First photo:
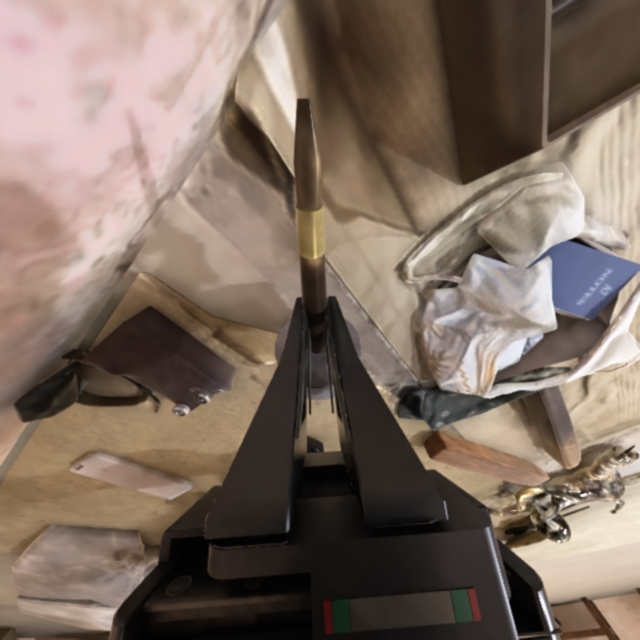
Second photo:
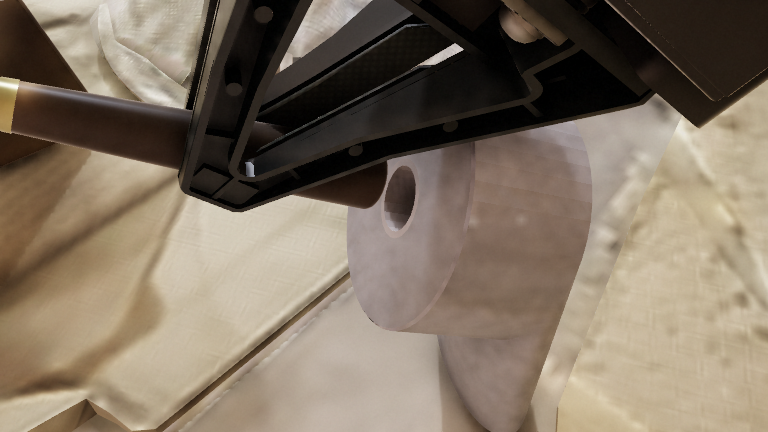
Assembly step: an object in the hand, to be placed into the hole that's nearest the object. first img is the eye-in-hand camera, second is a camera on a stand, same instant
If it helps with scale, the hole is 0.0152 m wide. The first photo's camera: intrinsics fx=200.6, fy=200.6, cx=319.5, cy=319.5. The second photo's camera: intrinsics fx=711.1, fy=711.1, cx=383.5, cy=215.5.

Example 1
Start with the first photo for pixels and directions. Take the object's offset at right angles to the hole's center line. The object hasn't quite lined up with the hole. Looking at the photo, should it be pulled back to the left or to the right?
It should be pulled back to the right.
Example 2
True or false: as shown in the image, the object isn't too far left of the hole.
False
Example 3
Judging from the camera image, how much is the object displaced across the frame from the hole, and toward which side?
0.6 mm toward the left
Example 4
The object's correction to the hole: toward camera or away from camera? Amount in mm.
Away from camera, 5.3 mm.
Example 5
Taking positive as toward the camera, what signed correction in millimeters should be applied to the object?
-5.3 mm
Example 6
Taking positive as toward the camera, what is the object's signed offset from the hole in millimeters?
+5.3 mm
